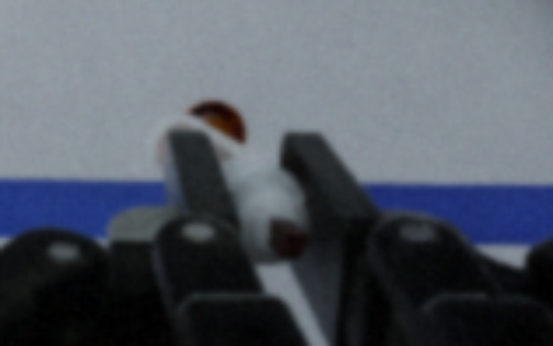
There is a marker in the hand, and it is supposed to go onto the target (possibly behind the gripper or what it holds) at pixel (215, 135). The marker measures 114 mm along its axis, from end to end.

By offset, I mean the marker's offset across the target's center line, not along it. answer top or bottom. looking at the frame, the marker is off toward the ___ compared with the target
bottom

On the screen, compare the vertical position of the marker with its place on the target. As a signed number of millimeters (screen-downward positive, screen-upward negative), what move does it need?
-2 mm

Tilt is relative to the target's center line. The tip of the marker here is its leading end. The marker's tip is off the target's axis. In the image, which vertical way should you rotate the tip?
Down

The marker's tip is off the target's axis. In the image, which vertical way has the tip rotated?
Up

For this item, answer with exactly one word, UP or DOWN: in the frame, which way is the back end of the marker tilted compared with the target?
DOWN

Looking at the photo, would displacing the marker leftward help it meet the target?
No

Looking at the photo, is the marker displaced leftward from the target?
Yes

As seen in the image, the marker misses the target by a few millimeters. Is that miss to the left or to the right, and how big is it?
To the left, 10 mm

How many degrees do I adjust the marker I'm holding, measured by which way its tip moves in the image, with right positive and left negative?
3°

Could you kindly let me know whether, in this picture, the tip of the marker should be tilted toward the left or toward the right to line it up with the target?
The tip should be tilted toward the right.

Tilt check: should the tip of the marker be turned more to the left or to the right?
right
